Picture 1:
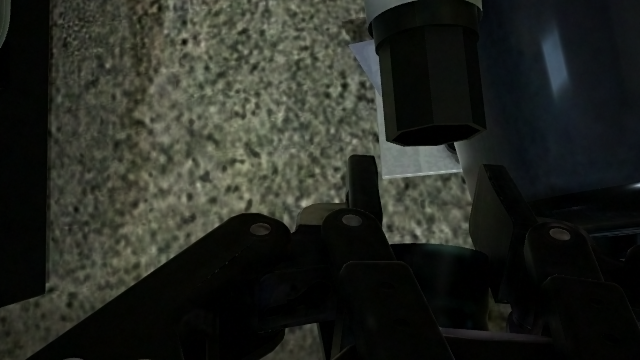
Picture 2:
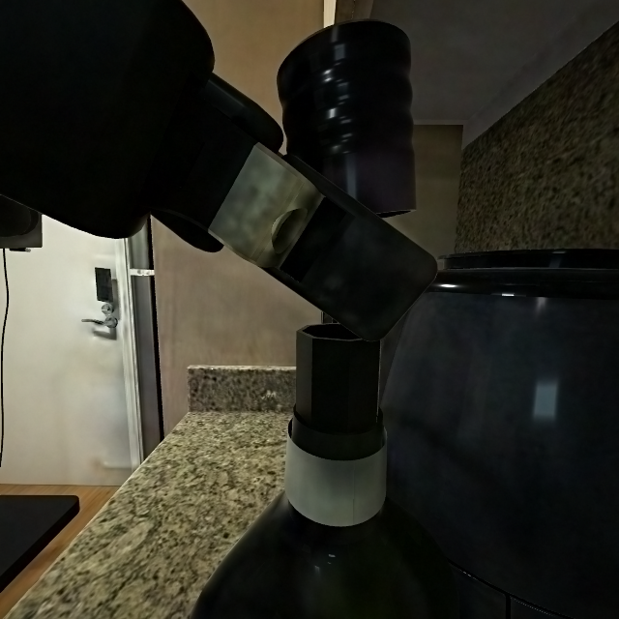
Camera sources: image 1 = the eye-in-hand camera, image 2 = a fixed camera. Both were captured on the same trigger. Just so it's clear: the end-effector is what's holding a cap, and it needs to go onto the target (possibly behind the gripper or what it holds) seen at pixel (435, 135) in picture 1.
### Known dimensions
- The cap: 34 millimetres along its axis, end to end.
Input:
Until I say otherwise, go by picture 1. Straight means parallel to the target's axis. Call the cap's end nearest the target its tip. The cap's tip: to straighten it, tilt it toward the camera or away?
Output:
Toward, by 9°.

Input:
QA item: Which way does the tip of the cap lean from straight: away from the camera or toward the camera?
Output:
The tip leans 9° away from the camera.

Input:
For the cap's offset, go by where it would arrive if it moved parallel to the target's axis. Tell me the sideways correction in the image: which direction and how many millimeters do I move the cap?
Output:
Right, 5.2 mm

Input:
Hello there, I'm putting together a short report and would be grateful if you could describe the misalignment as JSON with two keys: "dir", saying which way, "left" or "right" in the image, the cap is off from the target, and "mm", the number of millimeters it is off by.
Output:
{"dir": "left", "mm": 5.2}

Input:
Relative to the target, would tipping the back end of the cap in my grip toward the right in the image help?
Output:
Yes

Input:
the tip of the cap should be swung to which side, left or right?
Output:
left

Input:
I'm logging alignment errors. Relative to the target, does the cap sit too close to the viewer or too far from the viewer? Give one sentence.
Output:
It sits too far from the viewer.
